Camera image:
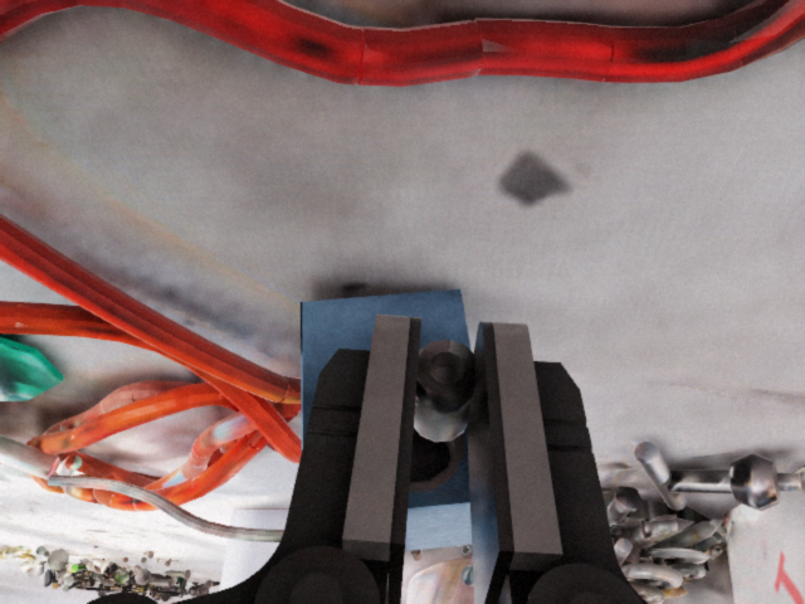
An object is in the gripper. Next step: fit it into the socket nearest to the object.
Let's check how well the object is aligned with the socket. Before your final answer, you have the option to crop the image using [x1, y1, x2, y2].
[300, 340, 530, 570]
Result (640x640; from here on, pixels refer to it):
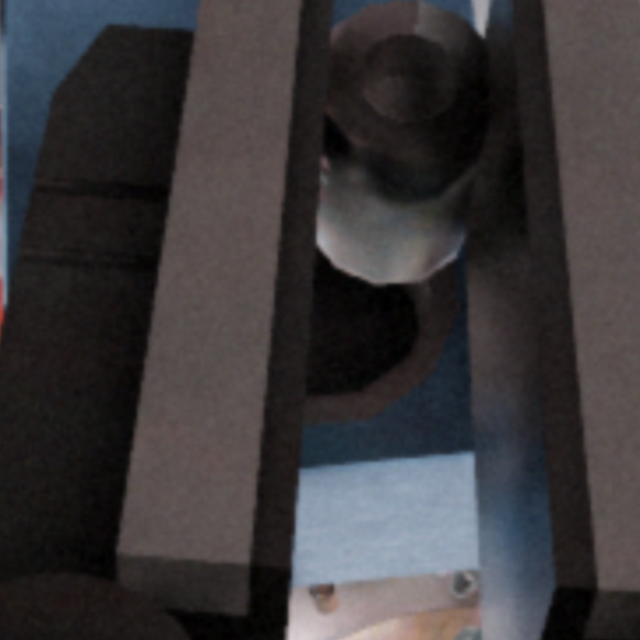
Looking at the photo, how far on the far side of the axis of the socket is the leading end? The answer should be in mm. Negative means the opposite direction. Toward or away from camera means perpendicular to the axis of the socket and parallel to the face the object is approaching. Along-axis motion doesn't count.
4.1
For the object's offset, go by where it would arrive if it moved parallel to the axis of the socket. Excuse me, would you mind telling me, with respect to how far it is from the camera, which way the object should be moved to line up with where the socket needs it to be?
Nearer the camera
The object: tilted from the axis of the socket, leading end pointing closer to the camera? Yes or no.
yes
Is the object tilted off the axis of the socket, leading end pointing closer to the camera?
yes
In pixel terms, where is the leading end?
(386, 218)
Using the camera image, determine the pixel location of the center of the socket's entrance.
(316, 284)
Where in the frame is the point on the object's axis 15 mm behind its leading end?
(405, 97)
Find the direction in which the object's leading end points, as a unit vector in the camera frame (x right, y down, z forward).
[-0.02, 0.60, 0.80]
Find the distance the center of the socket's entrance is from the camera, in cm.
11.3 cm
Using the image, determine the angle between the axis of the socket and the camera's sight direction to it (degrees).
21 deg
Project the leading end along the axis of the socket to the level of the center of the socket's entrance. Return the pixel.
(385, 227)
